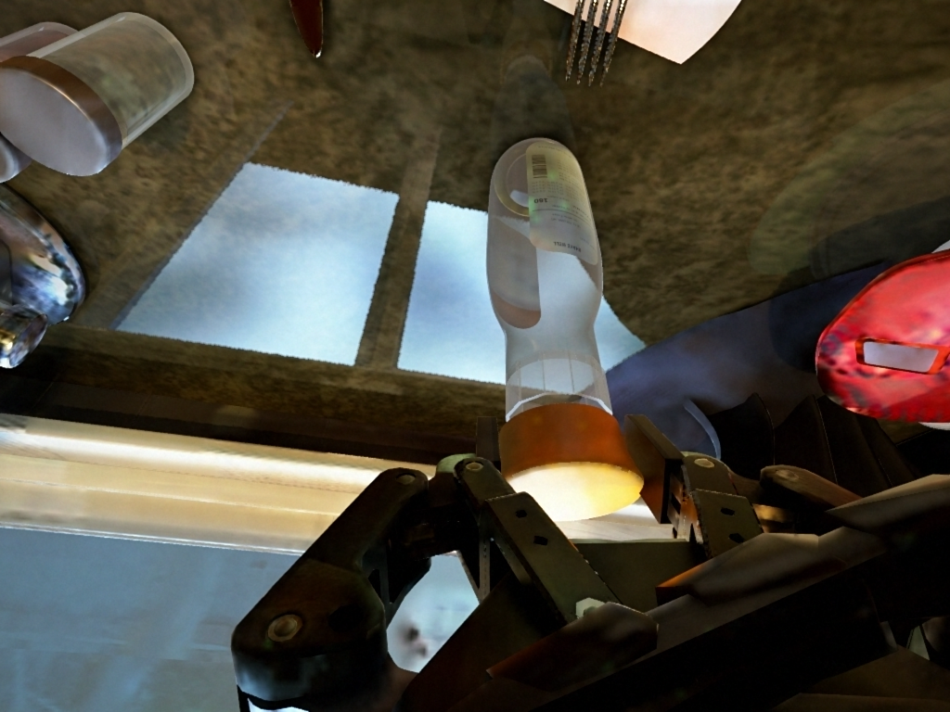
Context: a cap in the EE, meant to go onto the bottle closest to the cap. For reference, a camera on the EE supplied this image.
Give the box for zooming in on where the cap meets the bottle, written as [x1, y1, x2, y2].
[460, 320, 670, 530]
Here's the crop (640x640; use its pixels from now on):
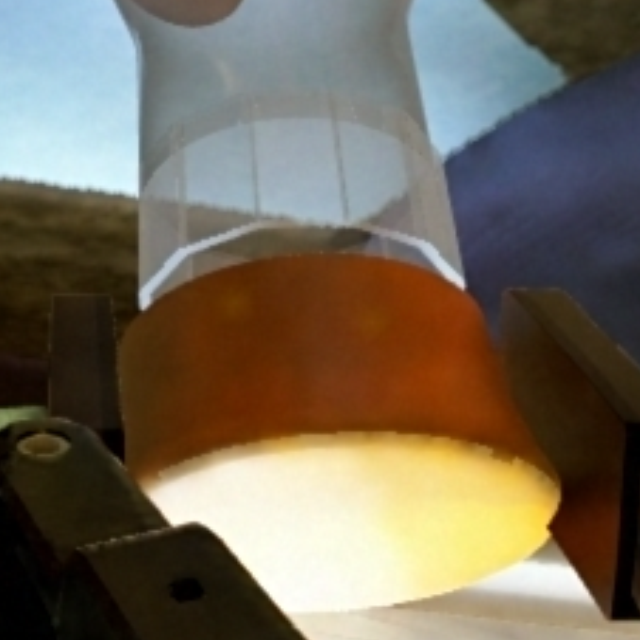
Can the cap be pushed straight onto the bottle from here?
No. Swing the cap's back end 2° left, pivoting on its leading end. Then slide it straight on.
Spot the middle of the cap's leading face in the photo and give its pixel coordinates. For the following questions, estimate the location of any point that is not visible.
(299, 349)
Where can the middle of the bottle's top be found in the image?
(298, 311)
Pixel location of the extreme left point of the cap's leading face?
(118, 366)
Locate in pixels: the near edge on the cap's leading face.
(290, 252)
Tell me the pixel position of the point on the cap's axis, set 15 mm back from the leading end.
(314, 463)
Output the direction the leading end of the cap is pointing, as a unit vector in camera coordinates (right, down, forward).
[0.00, -0.78, 0.63]
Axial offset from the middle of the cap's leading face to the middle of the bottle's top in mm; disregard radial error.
5.6 mm
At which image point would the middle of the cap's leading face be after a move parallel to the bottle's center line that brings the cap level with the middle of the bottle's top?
(295, 311)
